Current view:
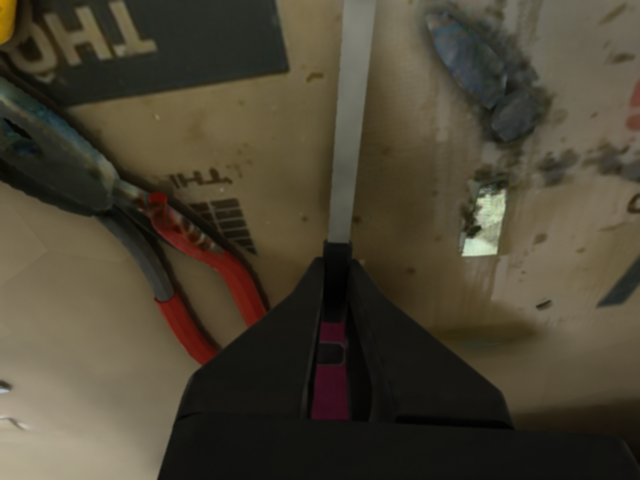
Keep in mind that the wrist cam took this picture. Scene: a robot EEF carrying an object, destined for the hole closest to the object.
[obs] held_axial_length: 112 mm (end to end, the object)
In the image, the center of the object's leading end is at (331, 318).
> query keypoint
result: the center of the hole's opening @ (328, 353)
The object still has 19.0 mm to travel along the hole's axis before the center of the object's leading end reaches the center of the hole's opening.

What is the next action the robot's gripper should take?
Move the object 2.1 mm nearer to the camera. Then slide it straight in.
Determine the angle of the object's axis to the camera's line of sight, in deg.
39
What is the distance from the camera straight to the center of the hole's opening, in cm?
17.0 cm
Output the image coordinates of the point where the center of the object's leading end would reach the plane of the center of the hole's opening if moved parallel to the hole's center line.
(329, 348)
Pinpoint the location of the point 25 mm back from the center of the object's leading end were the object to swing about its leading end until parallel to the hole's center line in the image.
(334, 270)
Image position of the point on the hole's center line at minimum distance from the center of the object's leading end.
(330, 323)
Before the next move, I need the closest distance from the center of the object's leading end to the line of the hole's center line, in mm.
2.2
